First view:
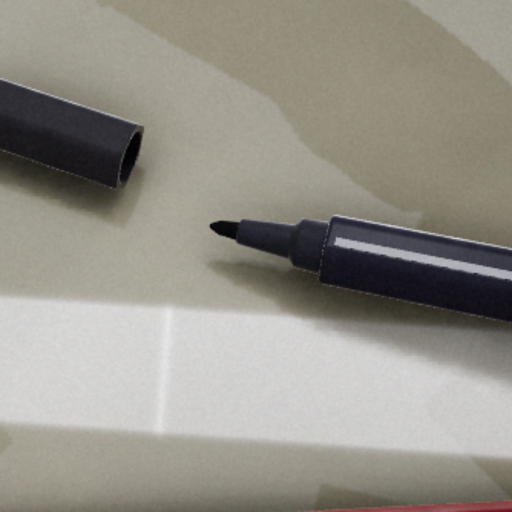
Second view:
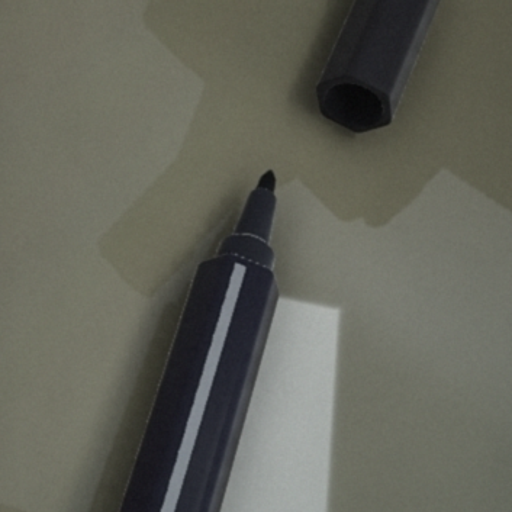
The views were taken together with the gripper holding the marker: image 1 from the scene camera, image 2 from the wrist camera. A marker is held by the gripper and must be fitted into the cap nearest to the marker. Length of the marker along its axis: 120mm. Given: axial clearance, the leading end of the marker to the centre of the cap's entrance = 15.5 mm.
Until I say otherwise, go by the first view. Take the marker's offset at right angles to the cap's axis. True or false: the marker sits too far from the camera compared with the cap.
False
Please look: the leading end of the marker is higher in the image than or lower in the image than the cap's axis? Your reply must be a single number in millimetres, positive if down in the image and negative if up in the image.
+5.9
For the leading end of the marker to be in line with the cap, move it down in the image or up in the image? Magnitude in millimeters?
5.9 mm up
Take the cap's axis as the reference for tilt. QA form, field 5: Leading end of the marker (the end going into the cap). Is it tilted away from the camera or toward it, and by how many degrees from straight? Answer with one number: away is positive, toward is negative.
3°
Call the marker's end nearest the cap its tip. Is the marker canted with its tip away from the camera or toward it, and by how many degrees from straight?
Tip away from the camera, 3°
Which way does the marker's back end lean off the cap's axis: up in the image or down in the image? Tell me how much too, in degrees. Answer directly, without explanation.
8° up
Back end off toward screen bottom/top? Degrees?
Toward screen top, 8°
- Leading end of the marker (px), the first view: [209, 225]
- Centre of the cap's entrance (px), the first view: [130, 157]
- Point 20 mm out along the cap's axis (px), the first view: [253, 198]
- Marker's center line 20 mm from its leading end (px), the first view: [343, 251]
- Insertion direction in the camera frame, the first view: [-0.93, -0.32, 0.18]
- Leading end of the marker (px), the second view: [270, 170]
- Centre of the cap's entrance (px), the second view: [353, 105]
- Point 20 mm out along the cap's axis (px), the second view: [304, 222]
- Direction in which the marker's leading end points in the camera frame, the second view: [0.29, -0.88, 0.38]
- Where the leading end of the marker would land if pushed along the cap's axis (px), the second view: [310, 81]
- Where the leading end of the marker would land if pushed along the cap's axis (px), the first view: [112, 192]
